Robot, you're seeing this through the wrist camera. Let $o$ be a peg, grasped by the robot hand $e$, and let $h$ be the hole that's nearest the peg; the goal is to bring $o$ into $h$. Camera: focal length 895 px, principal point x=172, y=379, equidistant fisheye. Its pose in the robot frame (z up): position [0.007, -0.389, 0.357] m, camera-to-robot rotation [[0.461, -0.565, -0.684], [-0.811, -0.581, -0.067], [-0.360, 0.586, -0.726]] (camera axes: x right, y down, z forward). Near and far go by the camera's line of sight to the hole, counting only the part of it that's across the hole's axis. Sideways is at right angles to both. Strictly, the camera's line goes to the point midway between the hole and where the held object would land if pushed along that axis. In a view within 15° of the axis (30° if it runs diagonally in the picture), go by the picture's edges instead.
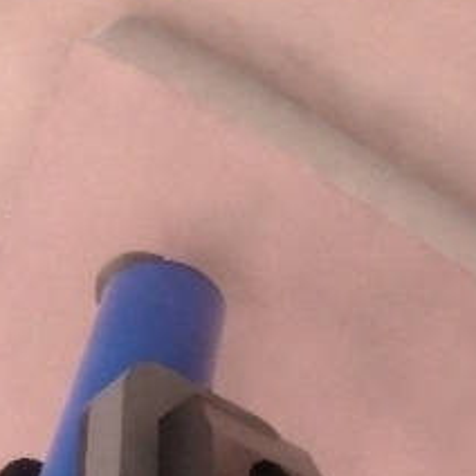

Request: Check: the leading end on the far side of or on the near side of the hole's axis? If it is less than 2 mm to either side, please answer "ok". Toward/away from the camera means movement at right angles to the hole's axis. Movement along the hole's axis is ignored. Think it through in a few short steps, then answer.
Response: Leading end at x=165, y=308, hole at x=150, y=306
Gap along the axis ≈ 8.8 mm
Pushed straight in, it lands at x=189, y=273
Its miss has a component of 48.6 px to the near side
Scale that way ≈ 5.69 px/mm
Offset = 48.6 / 5.69 = 8.5 mm
Final answer: near side

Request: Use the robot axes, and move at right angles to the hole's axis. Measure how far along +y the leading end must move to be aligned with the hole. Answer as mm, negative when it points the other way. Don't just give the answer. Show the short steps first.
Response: Move right ≈ -1.7 mm, along [0.01, -1.00, 0.00]
Move to the far side ≈ 8.5 mm, along [-1.00, -0.01, 0.00]
y: -1.7 × -1.0 + 8.5 × -0.01 = 1.6 mm
Final answer: 1.6

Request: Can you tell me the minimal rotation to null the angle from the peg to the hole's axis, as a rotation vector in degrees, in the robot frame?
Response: [-13, -2, 0]

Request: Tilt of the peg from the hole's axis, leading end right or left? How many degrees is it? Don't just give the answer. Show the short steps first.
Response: Leading end at x=165, y=308
10 mm back along its center line: x=151, y=360
If it were straight, that would be at x=134, y=352
The difference has a component of 18.5 px right
At about 8.47 px/mm, that's 18.5 / 8.47 = 2.2 mm
Its tail end leans asin(2.2 / 10) = 13° that way, so its leading end points left
Final answer: left, 13°

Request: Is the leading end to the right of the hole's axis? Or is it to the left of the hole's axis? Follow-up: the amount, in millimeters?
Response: right, 1.7 mm

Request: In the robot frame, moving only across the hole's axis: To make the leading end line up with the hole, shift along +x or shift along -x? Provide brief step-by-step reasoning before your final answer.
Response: Move right ≈ -1.7 mm, along [0.01, -1.00, 0.00]
Move to the far side ≈ 8.5 mm, along [-1.00, -0.01, 0.00]
x: -1.7 × 0.01 + 8.5 × -1.0 = -8.5 mm
Final answer: -x

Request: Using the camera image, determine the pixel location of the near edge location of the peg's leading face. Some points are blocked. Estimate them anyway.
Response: x=195, y=265

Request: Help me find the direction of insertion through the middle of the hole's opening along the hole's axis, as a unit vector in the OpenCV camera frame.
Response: [0.36, -0.59, 0.73]

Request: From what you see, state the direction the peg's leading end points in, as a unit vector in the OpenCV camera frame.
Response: [0.16, -0.68, 0.72]

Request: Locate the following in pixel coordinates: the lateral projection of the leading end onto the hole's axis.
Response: x=125, y=340
